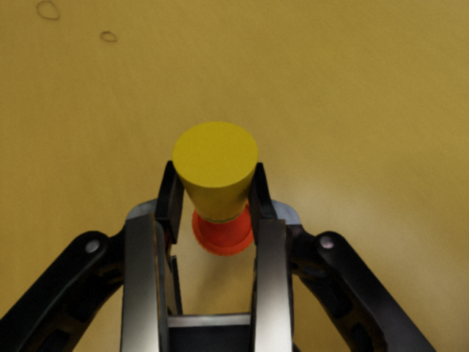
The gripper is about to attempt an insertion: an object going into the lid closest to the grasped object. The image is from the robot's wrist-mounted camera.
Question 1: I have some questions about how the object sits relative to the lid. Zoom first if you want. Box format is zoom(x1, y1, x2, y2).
zoom(110, 120, 290, 300)
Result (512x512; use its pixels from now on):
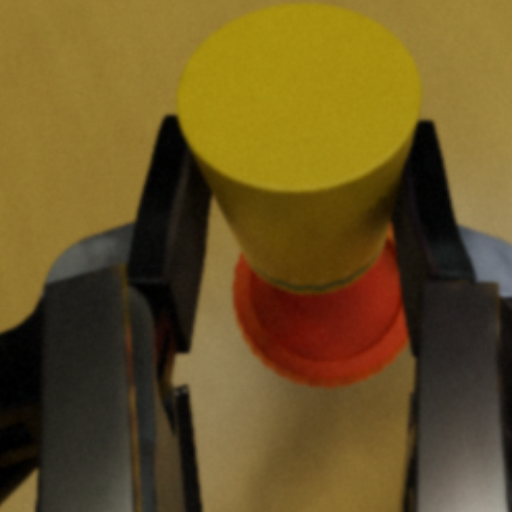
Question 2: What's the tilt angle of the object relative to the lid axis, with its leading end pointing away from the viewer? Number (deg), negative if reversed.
-7.0
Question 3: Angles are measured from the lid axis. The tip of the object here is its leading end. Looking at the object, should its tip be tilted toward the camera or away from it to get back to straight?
away
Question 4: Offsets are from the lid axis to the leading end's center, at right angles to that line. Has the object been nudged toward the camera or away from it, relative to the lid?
Away from it
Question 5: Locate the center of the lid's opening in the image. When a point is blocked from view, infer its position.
(327, 280)
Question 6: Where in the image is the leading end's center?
(313, 225)
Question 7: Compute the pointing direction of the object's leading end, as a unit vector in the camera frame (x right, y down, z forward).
[0.00, 0.57, 0.82]
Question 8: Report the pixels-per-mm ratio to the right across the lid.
3.9
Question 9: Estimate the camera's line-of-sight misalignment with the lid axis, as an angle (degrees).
17.1
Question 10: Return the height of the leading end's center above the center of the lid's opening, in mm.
20
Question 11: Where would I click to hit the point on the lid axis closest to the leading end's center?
(326, 254)
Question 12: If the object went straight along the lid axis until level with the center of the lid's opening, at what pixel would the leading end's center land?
(315, 254)
